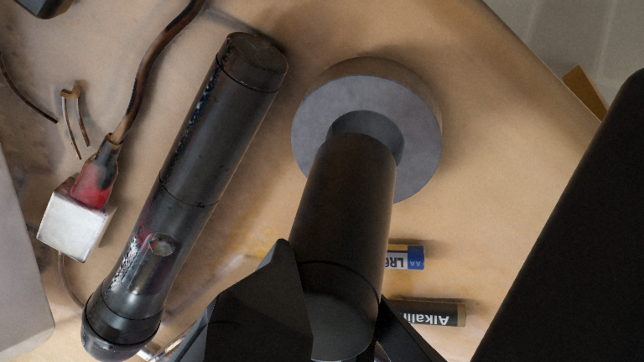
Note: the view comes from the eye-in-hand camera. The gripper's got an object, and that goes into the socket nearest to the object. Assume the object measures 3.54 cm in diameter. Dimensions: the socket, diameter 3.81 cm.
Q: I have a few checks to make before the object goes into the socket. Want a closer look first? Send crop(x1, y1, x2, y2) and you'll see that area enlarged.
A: crop(240, 12, 590, 362)
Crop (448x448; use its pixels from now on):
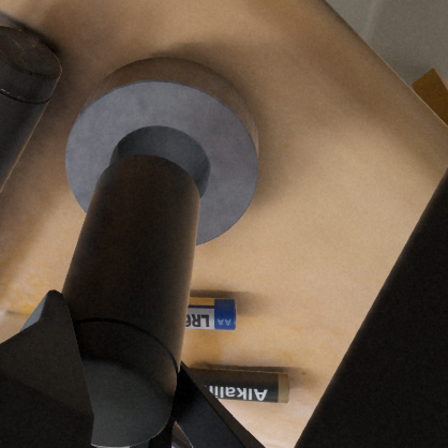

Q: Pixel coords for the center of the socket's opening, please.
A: (159, 171)

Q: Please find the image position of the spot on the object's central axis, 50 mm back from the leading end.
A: (124, 299)

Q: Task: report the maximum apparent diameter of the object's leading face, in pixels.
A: 106 px

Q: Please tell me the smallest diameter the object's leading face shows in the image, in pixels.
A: 88 px

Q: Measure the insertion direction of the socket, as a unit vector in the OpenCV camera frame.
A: [0.18, -0.54, 0.82]

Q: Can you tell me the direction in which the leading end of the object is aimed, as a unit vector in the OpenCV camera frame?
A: [0.17, -0.56, 0.81]

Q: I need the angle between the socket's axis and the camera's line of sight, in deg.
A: 30°

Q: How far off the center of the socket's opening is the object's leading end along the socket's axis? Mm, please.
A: 31 mm

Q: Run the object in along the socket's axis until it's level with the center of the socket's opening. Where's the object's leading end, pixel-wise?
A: (157, 156)

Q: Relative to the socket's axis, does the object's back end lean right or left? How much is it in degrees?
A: right, 1°

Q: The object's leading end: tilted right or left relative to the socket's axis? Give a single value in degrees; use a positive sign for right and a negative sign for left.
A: -1

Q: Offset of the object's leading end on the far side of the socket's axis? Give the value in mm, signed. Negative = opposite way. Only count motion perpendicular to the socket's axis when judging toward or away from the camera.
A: -6

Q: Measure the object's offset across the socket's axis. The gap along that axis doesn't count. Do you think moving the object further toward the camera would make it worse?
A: Yes

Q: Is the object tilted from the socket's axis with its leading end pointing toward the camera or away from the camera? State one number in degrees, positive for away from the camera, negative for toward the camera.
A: -1
